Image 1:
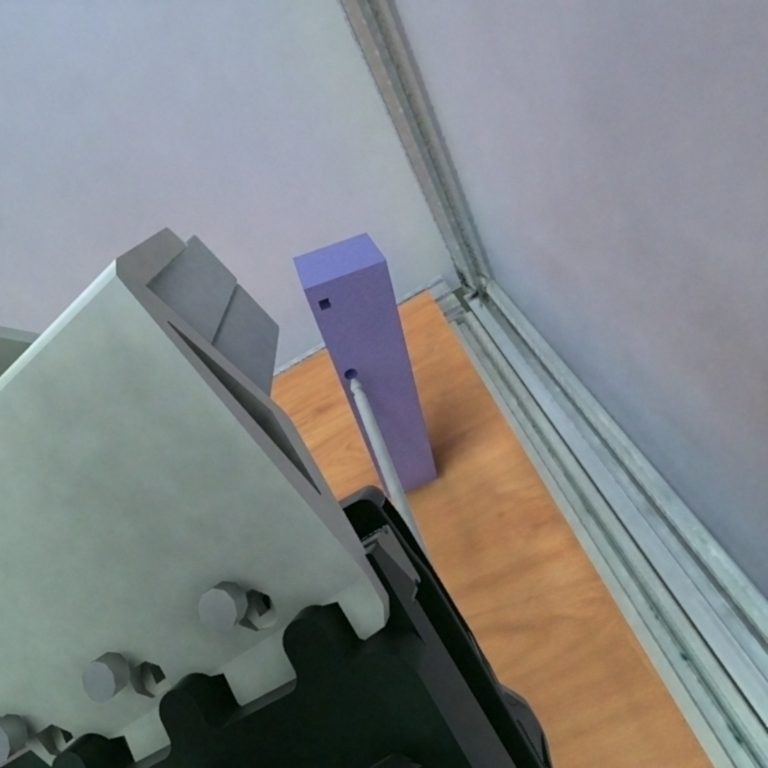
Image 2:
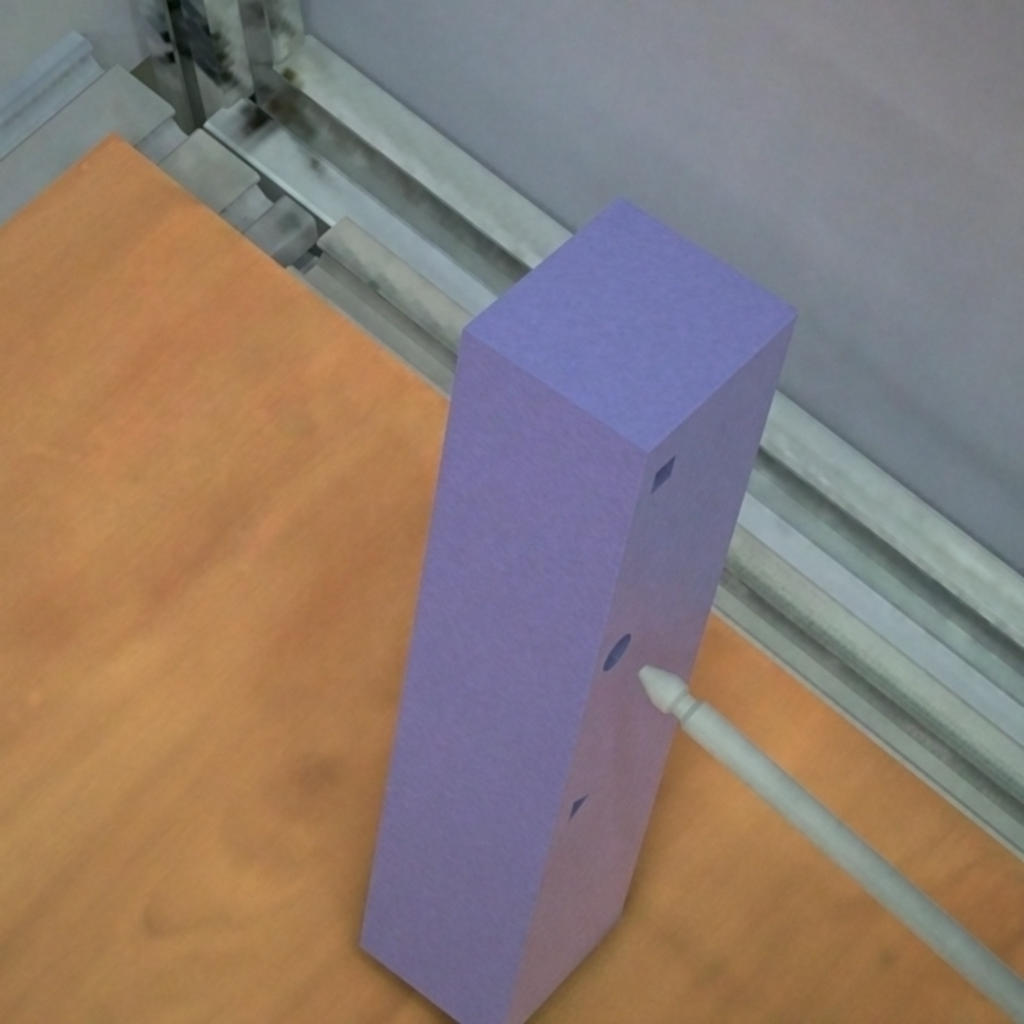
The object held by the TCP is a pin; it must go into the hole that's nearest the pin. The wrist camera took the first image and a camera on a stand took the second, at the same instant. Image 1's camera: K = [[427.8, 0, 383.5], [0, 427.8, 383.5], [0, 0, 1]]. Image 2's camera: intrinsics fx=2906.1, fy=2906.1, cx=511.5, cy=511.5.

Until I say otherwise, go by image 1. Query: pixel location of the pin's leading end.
(353, 379)
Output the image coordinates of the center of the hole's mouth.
(350, 374)
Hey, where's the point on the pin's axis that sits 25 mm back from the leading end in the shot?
(367, 415)
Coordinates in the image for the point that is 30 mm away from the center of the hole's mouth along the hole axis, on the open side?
(364, 410)
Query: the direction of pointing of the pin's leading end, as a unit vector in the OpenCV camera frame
[-0.32, -0.74, 0.59]
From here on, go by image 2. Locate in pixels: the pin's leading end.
(641, 668)
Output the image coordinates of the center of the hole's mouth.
(617, 652)
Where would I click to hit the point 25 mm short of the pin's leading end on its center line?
(755, 769)
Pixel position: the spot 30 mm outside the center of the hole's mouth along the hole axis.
(763, 755)
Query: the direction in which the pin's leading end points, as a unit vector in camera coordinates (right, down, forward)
[-0.74, -0.65, 0.16]
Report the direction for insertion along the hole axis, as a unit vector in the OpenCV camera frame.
[-0.78, -0.54, 0.32]
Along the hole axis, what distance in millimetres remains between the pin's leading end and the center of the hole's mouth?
5 mm
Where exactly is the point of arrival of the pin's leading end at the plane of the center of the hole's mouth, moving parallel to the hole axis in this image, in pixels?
(617, 652)
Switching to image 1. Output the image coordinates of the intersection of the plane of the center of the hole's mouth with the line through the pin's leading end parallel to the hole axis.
(351, 374)
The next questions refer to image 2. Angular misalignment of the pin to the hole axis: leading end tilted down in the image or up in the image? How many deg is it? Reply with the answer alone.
6° up
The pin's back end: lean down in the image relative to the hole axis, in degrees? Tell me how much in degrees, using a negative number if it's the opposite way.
6
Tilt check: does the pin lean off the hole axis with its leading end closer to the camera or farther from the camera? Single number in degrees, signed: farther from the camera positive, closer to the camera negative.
-9
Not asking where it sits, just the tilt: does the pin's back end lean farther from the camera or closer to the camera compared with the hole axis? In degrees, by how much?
9° farther
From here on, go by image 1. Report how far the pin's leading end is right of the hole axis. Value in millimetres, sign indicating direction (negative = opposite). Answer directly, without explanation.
0
